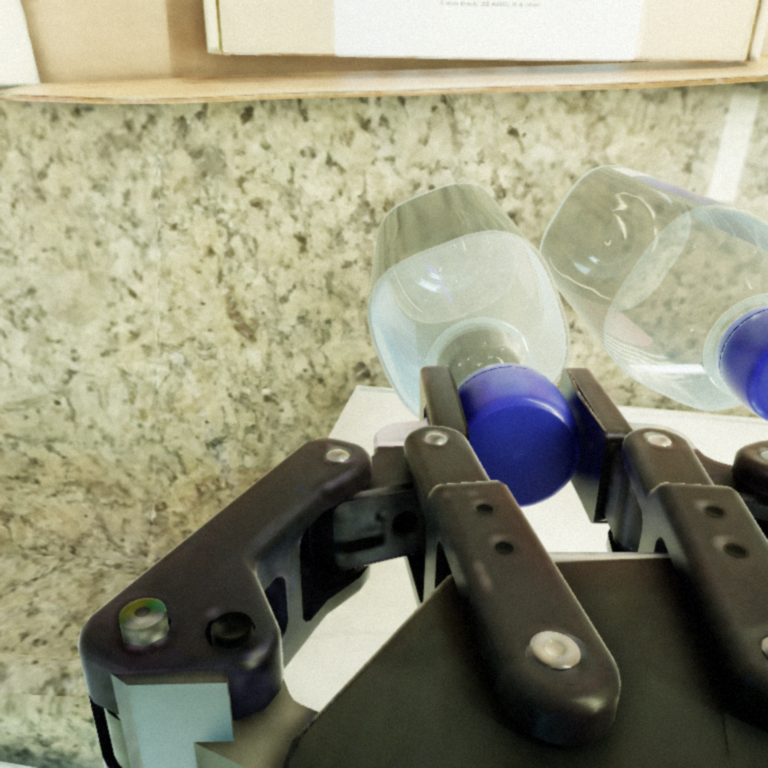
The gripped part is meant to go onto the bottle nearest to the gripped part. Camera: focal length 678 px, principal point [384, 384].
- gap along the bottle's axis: 16.7 mm
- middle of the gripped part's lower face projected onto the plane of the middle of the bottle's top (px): [493, 386]
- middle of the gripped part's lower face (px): [502, 413]
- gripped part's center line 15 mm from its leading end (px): [512, 442]
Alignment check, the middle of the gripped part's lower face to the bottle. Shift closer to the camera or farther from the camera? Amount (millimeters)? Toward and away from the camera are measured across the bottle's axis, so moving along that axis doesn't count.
2.5 mm farther
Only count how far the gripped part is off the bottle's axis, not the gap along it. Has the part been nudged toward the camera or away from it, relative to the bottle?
Toward it
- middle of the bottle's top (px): [488, 396]
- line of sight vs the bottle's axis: 26°
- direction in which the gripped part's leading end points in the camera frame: [0.01, -0.41, 0.91]
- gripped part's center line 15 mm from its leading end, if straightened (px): [512, 442]
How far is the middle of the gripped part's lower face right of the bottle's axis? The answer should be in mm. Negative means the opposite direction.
2.2
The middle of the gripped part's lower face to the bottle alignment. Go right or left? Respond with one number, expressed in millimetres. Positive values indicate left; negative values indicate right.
2.2
